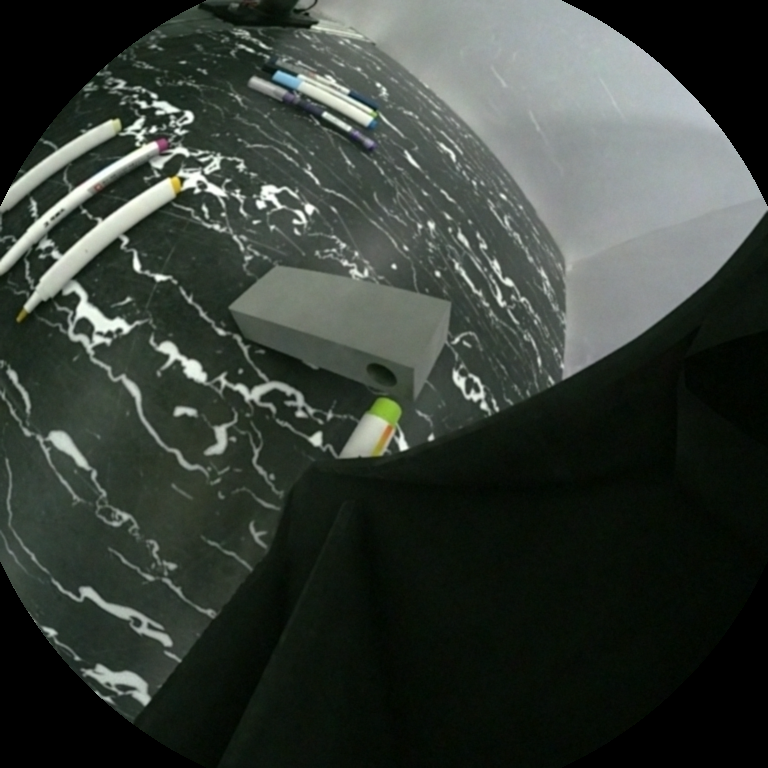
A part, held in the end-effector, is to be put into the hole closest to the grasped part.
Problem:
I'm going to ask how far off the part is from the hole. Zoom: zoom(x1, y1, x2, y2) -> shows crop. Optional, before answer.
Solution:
zoom(310, 350, 460, 500)
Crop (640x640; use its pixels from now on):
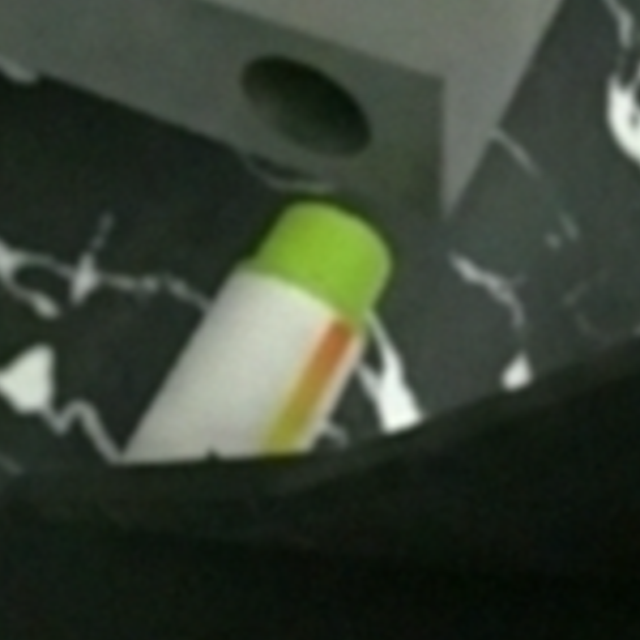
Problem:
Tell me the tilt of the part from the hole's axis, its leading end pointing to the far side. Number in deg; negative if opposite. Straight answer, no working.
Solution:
0.4
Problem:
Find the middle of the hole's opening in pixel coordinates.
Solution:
(304, 108)
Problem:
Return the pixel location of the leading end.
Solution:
(338, 239)
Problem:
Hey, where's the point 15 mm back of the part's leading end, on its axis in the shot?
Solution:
(243, 405)
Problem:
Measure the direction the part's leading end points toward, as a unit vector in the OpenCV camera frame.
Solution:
[0.45, -0.74, 0.50]
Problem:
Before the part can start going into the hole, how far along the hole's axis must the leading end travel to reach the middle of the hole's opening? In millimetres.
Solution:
9.5 mm
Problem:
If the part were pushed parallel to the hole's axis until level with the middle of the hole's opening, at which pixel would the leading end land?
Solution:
(392, 145)
